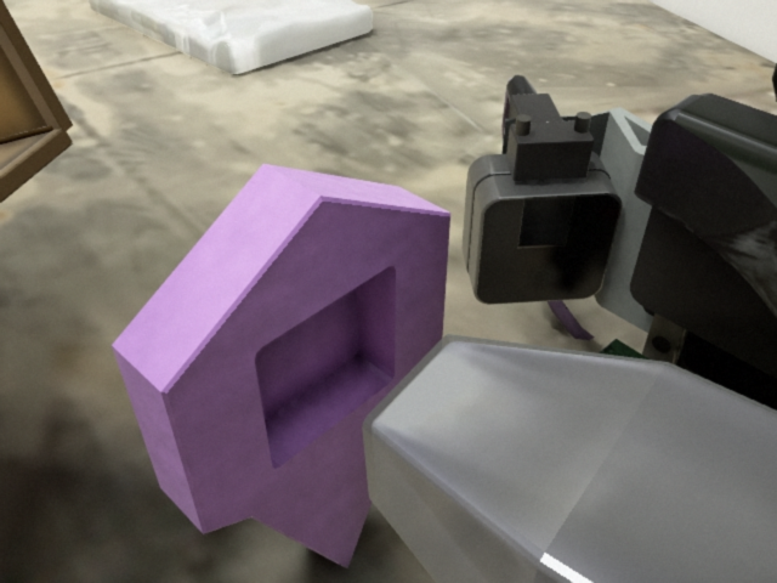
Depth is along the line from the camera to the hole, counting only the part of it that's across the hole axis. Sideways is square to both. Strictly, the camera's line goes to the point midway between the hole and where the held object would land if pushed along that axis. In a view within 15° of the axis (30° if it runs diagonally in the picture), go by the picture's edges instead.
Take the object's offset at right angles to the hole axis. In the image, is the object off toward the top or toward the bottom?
Top
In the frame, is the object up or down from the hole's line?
It's up from the line in the frame.
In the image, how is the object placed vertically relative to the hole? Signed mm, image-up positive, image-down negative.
+1.2 mm
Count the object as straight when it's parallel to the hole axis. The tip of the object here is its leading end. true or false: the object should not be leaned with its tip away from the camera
false
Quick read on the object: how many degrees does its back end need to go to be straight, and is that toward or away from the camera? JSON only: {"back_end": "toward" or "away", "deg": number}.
{"back_end": "toward", "deg": 3}
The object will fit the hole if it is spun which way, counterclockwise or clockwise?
clockwise
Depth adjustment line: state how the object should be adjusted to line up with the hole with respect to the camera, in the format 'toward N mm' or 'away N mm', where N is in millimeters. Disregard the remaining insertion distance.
toward 1.7 mm
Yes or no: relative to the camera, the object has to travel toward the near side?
Yes
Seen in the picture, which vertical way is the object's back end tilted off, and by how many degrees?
Up, 6°
